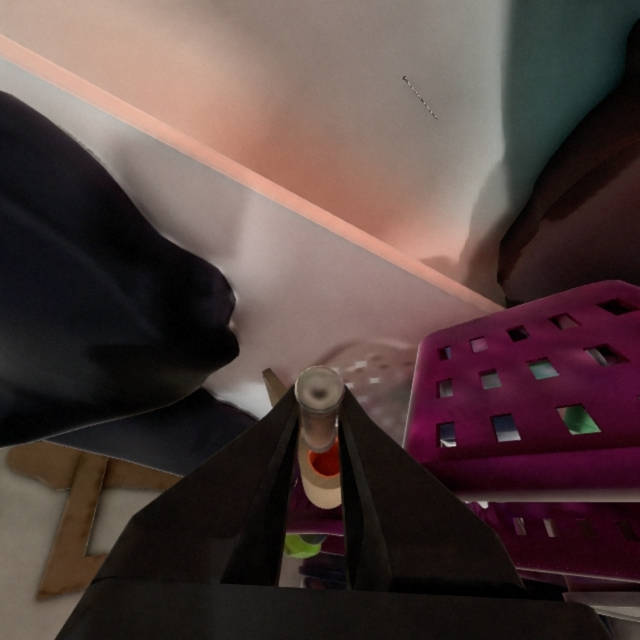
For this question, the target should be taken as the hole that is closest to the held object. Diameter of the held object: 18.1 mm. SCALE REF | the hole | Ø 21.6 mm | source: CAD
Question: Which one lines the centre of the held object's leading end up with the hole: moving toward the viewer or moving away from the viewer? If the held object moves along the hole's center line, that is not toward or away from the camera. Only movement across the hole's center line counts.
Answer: toward
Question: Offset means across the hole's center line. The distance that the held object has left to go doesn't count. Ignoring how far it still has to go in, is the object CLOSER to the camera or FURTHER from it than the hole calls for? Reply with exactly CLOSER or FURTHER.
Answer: FURTHER
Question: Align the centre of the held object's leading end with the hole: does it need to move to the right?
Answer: yes
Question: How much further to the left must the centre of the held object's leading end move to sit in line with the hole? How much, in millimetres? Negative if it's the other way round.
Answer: -5
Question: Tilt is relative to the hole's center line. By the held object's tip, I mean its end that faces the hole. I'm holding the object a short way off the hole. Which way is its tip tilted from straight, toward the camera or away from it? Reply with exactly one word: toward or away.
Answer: away
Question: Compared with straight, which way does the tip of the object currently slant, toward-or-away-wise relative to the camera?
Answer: Away from the camera
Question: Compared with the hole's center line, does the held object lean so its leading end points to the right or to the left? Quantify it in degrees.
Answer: left, 1 deg
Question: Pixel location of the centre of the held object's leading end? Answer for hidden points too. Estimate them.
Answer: (318, 433)
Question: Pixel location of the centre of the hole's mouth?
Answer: (328, 454)
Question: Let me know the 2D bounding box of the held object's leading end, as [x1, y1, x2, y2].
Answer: [301, 416, 336, 452]
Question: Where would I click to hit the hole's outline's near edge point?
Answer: (328, 476)
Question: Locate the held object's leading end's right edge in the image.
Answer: (336, 434)
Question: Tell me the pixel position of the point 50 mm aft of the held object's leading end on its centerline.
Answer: (319, 389)
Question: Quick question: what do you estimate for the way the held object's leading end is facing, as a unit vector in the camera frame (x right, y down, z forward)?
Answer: [-0.01, 0.67, 0.74]
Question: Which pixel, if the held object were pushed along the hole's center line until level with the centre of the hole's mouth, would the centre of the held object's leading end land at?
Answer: (319, 449)
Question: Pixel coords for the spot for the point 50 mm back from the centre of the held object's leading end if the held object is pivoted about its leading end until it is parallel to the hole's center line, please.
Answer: (317, 381)
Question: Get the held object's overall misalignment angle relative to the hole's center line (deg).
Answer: 4 deg
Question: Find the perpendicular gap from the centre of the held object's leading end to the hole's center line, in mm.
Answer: 6 mm
